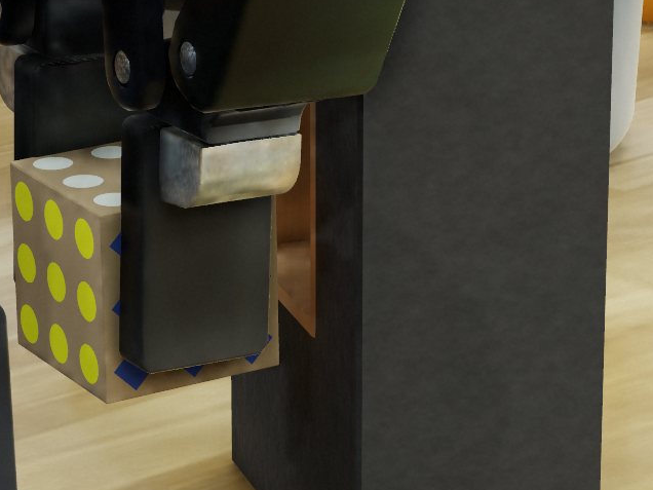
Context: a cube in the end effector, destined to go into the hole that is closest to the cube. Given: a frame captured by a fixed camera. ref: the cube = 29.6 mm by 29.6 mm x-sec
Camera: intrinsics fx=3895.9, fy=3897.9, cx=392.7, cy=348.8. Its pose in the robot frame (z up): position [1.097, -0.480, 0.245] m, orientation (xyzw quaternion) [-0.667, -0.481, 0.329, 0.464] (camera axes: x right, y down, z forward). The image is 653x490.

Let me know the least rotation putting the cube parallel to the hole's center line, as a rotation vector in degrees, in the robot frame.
[-1, 0, -13]
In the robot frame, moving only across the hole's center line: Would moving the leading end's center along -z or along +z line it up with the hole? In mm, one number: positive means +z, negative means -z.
6.6
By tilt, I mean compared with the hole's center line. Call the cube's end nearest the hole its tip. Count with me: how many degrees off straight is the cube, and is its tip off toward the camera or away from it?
12 degrees, away from the camera.
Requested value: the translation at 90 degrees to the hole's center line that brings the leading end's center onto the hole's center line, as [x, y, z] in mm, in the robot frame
[-10.4, 0.0, 6.6]
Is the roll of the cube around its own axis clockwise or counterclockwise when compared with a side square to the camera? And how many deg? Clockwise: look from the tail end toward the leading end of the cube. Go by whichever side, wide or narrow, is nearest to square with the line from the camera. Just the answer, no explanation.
22 deg clockwise
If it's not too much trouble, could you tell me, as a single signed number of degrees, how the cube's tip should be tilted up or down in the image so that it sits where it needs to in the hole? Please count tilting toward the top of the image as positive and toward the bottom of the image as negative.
-5°
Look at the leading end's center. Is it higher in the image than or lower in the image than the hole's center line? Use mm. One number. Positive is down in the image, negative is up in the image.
9.7
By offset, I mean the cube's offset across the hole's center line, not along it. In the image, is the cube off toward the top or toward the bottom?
Bottom
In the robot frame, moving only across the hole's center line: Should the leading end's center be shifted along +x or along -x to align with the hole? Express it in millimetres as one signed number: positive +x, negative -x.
-10.4
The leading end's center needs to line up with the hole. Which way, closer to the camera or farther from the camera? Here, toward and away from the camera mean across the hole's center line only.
farther
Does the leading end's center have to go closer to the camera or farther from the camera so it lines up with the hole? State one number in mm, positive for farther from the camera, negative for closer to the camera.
7.7
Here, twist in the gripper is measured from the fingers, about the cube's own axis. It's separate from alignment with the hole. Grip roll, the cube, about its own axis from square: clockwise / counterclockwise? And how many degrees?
0 deg
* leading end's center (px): (231, 245)
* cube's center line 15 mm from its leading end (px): (143, 263)
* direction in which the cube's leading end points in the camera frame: [0.85, -0.20, 0.49]
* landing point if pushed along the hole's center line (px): (296, 238)
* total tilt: 13 deg
